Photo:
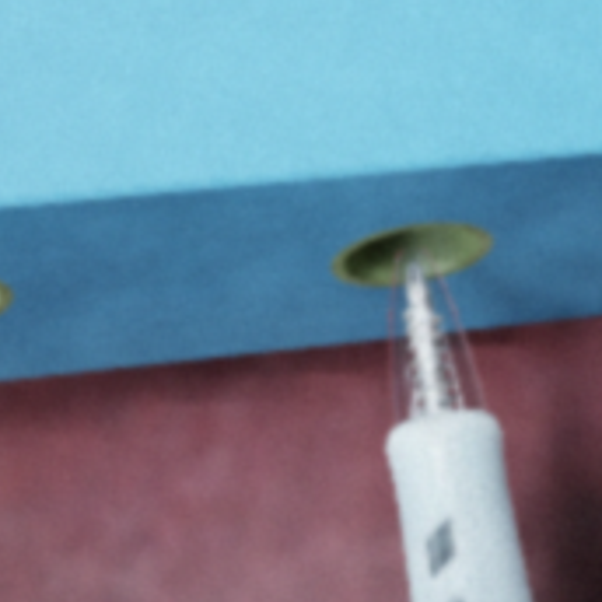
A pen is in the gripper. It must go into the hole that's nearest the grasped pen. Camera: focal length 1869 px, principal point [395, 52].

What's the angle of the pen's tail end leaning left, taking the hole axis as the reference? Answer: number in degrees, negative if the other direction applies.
0.4
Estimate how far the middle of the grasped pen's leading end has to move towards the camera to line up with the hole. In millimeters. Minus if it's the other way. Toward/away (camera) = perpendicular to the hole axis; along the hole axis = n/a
-4.6
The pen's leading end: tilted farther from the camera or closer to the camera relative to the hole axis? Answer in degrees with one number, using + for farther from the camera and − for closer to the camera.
-2.1
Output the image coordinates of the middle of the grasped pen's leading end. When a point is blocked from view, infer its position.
[411, 250]
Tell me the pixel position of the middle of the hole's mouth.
[411, 255]
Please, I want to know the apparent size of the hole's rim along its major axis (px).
140 px
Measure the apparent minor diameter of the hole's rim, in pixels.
49 px
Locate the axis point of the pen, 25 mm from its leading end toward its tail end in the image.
[456, 508]
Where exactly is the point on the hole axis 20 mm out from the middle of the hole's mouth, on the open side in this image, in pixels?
[447, 451]
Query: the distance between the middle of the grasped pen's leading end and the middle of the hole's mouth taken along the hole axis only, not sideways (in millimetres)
1.2 mm
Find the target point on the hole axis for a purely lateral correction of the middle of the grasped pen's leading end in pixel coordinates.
[413, 267]
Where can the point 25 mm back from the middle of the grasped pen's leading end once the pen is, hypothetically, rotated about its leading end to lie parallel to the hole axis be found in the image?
[457, 505]
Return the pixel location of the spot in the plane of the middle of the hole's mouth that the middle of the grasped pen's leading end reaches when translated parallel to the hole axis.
[409, 239]
